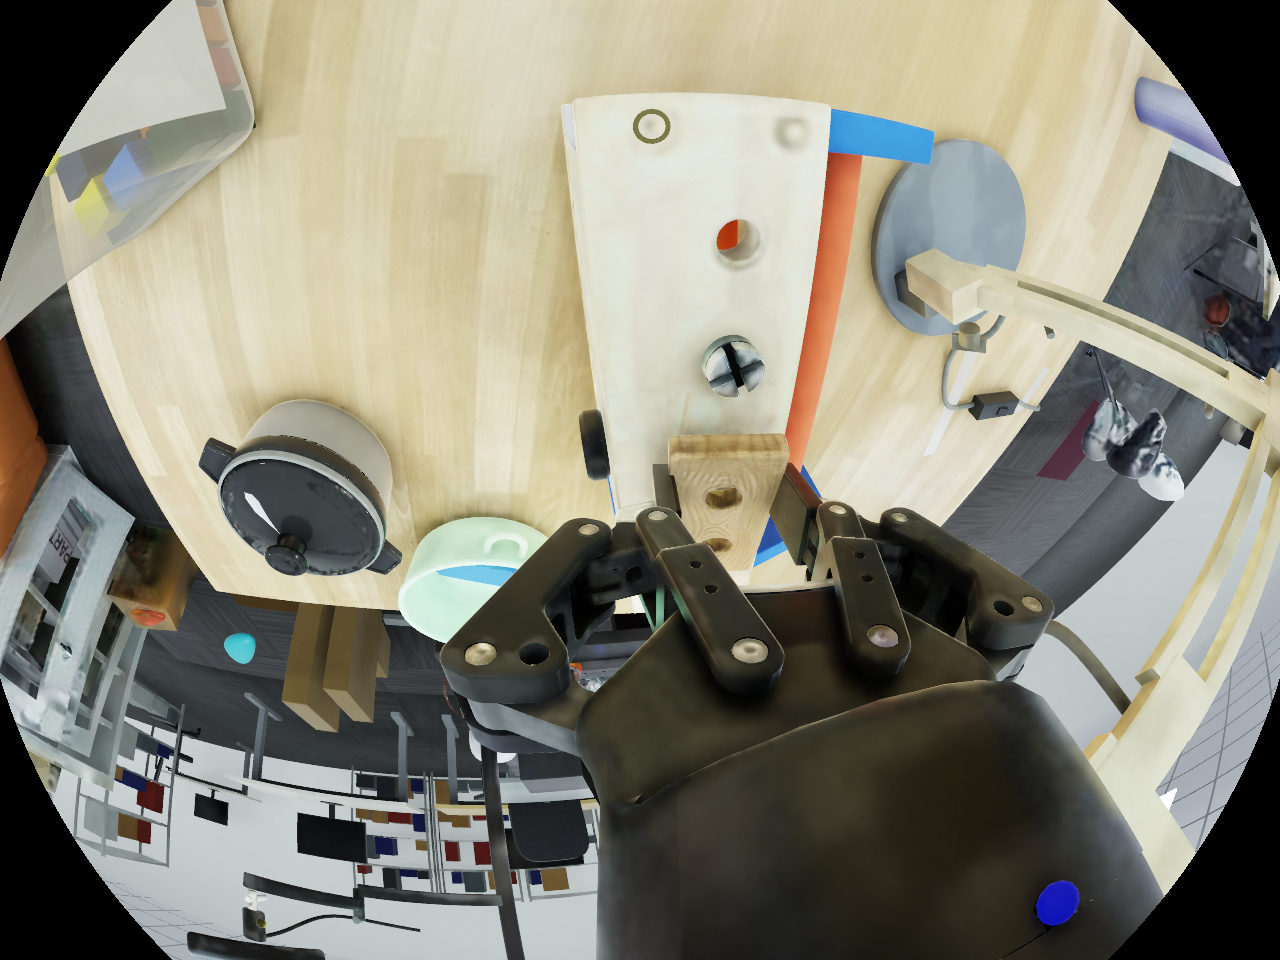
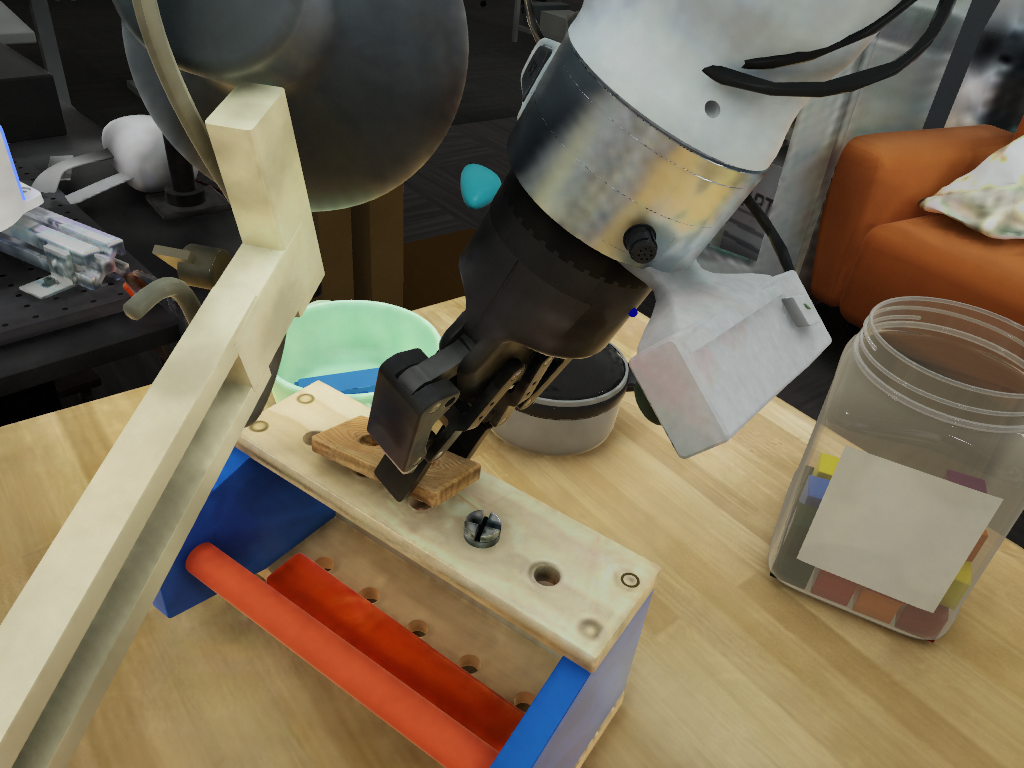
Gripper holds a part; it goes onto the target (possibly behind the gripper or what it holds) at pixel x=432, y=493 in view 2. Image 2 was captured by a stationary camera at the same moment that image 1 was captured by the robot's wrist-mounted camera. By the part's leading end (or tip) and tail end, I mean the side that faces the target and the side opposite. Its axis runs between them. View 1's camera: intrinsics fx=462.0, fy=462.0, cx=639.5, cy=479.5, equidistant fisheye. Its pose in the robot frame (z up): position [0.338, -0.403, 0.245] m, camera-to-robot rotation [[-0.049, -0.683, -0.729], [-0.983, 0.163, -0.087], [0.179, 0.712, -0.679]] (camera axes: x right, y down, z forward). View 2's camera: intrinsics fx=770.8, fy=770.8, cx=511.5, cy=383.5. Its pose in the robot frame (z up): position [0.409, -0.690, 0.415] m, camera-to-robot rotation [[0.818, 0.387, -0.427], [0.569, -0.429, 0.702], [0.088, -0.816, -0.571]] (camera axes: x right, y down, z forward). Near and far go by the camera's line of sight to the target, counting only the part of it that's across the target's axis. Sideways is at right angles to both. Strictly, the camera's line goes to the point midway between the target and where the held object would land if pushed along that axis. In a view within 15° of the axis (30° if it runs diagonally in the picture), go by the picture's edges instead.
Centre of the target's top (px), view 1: [703, 449]
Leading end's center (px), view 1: [716, 506]
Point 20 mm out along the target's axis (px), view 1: [718, 487]
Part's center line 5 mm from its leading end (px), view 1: [717, 516]
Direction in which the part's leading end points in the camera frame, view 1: [-0.01, -0.80, 0.60]
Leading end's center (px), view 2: [394, 464]
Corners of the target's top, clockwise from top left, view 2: [228, 429], [318, 378], [664, 565], [596, 659]
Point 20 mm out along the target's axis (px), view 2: [433, 465]
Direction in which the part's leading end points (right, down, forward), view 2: [-0.09, 0.92, 0.38]
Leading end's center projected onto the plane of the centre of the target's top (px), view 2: [394, 478]
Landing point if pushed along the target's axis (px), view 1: [710, 488]
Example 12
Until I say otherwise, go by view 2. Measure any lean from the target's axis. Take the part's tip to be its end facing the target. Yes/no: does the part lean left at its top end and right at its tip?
no
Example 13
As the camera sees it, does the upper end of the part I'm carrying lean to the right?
Yes
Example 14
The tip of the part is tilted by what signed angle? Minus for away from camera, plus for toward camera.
+12.1°
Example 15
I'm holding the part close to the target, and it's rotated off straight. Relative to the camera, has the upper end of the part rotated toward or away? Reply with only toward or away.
away
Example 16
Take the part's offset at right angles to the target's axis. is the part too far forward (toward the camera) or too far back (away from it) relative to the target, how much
too far back, 11.7 mm
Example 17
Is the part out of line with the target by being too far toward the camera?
No
